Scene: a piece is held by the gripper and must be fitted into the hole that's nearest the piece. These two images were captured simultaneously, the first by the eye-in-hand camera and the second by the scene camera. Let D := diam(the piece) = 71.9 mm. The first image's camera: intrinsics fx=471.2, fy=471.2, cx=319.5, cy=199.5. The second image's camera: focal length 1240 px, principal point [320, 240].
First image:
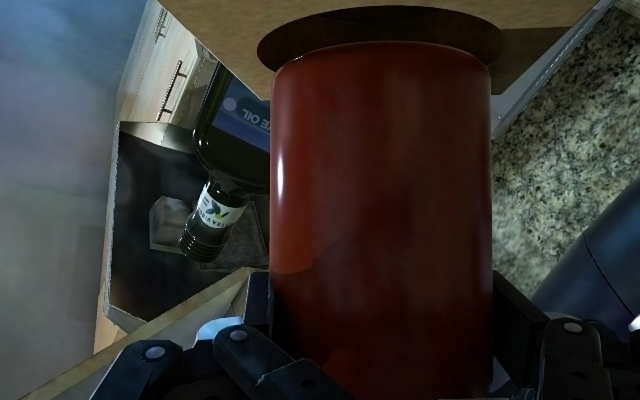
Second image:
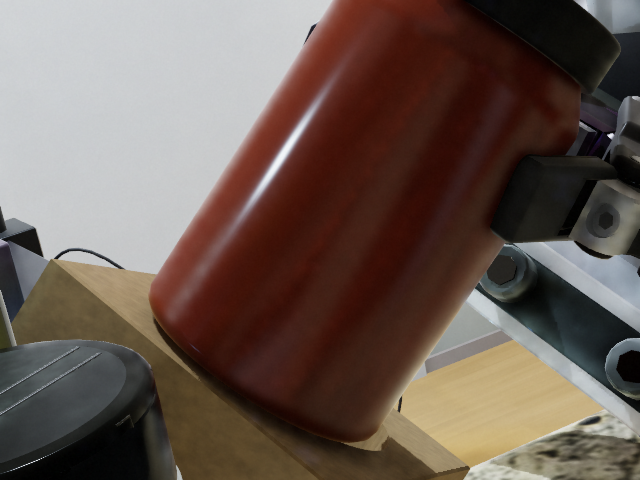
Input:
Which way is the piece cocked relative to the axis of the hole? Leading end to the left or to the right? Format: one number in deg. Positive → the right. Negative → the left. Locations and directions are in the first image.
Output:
-0.3
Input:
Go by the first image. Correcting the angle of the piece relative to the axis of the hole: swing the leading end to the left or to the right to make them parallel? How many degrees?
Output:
Right, 0.3°
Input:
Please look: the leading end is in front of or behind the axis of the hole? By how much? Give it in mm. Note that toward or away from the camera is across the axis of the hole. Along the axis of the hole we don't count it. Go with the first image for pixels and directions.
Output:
Behind, 16.4 mm
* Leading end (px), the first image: [377, 75]
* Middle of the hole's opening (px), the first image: [377, 57]
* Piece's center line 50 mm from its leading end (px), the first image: [377, 223]
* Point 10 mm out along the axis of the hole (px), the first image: [377, 90]
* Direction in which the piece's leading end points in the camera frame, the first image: [0.00, -1.00, 0.03]
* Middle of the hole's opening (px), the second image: [280, 371]
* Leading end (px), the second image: [256, 368]
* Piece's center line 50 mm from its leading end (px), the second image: [358, 213]
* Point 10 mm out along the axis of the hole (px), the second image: [299, 342]
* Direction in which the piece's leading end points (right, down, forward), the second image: [-0.55, 0.83, 0.13]
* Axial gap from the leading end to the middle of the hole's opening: 0.7 mm
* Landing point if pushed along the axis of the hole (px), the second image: [255, 370]
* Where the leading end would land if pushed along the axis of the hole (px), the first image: [377, 73]
